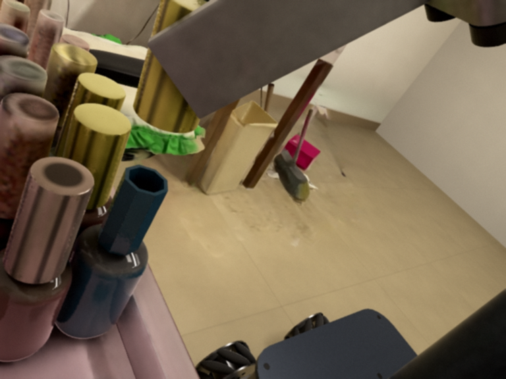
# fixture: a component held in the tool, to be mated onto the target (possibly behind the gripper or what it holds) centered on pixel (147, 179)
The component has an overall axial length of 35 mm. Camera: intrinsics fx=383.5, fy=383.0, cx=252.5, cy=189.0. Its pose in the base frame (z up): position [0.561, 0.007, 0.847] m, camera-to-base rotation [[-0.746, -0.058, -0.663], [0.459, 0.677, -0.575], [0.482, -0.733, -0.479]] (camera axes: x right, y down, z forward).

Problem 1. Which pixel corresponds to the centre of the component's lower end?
[166, 115]

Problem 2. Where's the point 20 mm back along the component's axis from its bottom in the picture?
[184, 57]

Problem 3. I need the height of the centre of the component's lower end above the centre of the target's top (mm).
24.4

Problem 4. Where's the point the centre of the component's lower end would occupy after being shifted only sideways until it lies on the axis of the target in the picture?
[173, 122]

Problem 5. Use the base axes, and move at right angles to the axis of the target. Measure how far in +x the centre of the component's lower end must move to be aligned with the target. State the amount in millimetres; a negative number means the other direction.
-1.5

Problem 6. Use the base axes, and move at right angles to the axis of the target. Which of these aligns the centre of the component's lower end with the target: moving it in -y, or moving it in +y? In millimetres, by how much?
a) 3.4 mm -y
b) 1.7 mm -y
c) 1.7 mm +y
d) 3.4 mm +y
d

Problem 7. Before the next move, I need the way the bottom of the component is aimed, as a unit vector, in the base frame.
[-0.10, 0.04, -0.99]

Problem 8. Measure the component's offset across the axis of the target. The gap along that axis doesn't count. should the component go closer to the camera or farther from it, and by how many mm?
closer to the camera, 2.1 mm

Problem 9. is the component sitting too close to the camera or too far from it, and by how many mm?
too far from the camera, 2.1 mm

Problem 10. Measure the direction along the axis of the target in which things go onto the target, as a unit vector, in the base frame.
[0.00, 0.00, -1.00]

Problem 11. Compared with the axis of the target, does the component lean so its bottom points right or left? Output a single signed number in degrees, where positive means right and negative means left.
6

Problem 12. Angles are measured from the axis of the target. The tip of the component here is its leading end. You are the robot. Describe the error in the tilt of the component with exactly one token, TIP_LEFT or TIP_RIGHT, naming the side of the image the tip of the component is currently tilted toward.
TIP_RIGHT

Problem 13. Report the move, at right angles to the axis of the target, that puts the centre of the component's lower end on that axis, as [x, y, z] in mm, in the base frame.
[-1.5, 3.4, 0.0]
